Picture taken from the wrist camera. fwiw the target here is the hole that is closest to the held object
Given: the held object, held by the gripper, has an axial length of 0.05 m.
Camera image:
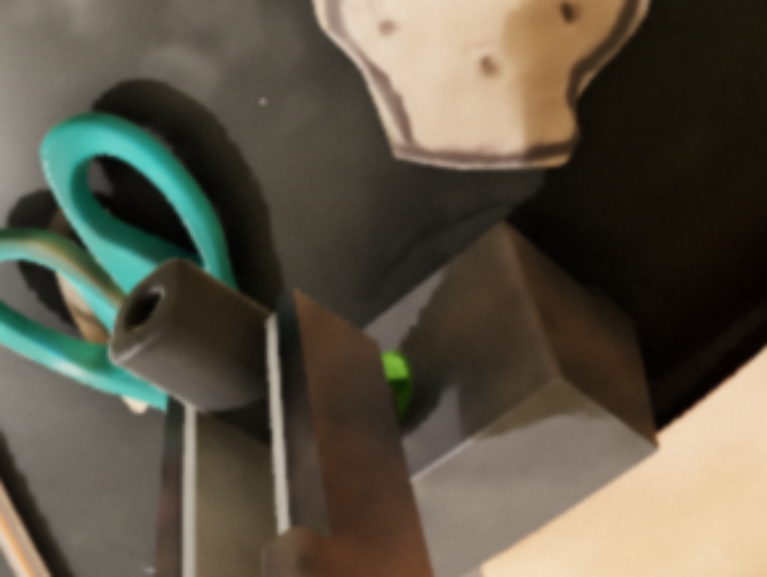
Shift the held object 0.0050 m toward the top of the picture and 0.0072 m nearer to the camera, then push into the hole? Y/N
No. That move goes the wrong way. Move the held object 0.0050 m toward the top of the picture and 0.0072 m further from the camera. Then push it straight in.
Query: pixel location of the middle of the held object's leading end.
[359, 432]
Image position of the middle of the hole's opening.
[368, 405]
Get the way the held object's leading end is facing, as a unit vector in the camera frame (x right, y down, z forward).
[0.67, 0.54, 0.51]
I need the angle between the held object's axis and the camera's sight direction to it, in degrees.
51.4°
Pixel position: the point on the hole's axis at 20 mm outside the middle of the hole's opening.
[291, 357]
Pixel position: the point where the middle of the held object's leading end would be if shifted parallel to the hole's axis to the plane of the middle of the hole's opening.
[374, 440]
